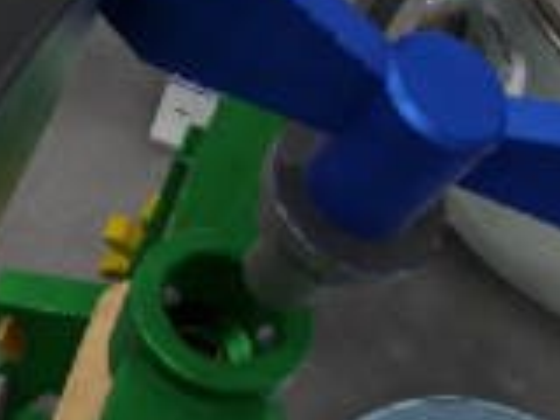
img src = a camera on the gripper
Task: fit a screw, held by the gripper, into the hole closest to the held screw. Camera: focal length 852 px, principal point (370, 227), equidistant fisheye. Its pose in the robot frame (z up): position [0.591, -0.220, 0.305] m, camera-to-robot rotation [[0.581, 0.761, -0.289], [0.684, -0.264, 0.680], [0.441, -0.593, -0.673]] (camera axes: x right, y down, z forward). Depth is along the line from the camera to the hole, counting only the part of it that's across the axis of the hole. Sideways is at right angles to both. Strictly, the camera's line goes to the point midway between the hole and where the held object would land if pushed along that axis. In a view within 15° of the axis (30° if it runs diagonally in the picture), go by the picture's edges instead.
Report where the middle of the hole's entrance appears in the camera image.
(225, 304)
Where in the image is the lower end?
(277, 278)
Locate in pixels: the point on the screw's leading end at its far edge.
(295, 250)
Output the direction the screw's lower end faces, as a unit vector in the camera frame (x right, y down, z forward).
[-0.43, 0.43, 0.79]
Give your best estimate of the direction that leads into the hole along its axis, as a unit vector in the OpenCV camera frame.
[-0.44, 0.59, 0.67]
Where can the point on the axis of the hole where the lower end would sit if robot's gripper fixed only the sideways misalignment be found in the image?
(242, 276)
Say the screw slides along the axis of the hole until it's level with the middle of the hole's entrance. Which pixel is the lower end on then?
(260, 305)
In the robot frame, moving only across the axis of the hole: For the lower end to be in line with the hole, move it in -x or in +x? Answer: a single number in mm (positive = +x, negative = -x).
-2
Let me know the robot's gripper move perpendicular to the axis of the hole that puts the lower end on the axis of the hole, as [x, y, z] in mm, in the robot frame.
[-2.4, -5.3, 0.0]
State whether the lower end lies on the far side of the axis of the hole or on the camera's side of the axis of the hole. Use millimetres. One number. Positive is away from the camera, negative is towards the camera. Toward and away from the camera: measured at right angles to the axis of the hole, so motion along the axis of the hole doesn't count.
3
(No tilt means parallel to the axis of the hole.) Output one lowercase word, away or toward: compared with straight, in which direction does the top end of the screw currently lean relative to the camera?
toward
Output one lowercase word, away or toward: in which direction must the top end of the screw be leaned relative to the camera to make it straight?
away
